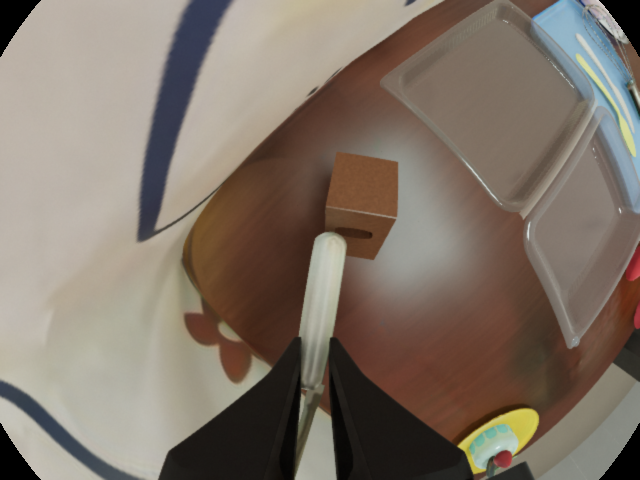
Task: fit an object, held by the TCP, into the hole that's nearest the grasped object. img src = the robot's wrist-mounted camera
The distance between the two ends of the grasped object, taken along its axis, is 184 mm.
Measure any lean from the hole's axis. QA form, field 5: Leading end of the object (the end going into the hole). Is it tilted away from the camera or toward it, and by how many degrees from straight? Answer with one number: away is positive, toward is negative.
11°
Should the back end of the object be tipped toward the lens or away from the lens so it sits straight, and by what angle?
Away from the lens, 11°
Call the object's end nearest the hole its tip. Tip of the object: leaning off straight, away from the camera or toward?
Away
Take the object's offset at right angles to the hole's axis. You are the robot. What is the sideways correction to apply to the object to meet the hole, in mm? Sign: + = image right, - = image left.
+11.5 mm
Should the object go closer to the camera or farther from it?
Closer
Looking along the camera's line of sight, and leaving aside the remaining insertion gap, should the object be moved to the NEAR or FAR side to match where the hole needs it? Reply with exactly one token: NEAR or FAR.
NEAR
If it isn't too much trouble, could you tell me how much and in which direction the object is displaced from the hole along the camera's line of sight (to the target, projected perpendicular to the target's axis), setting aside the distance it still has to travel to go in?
2.0 mm away from the camera
